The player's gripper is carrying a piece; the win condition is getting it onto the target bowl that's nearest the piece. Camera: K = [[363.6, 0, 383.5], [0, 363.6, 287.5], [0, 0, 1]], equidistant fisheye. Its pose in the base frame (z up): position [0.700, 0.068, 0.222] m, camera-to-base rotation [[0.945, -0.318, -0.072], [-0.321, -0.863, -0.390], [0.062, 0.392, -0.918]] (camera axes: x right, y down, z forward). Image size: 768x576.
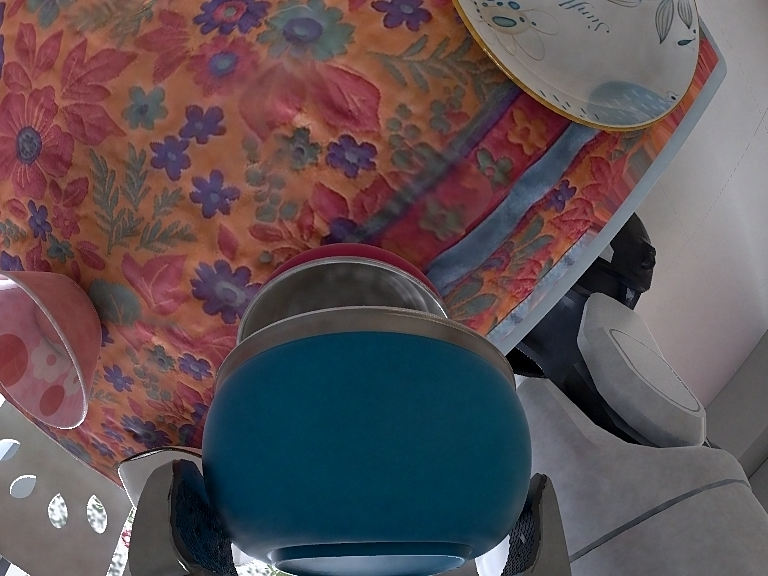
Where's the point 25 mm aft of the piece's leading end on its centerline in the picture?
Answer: [367, 475]
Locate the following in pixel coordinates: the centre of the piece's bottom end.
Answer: [365, 419]
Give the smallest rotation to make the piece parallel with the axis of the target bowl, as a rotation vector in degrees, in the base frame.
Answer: [-13, 5, 0]
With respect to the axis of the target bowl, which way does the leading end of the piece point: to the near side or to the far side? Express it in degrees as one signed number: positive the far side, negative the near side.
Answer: -14
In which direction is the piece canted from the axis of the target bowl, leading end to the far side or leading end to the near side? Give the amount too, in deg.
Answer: 14 deg to the near side
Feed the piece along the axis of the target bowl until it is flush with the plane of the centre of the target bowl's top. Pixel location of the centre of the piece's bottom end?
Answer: [363, 352]
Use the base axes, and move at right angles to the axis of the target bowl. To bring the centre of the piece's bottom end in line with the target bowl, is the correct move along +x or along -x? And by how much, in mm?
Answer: 12 mm -x
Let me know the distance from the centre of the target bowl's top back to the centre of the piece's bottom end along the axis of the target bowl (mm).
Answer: 50
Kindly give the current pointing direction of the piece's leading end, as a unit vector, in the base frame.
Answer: [0.08, 0.23, -0.97]
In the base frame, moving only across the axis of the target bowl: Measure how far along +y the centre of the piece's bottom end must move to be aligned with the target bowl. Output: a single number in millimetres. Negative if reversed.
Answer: -6
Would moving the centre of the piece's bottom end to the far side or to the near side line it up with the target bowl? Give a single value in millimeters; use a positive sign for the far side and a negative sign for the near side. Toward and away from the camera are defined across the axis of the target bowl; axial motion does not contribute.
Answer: 10
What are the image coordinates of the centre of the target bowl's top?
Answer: [346, 367]
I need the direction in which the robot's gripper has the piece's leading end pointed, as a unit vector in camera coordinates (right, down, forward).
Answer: [-0.05, -0.60, 0.80]
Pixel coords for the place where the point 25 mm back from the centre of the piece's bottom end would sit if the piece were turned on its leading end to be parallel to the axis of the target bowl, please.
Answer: [367, 467]
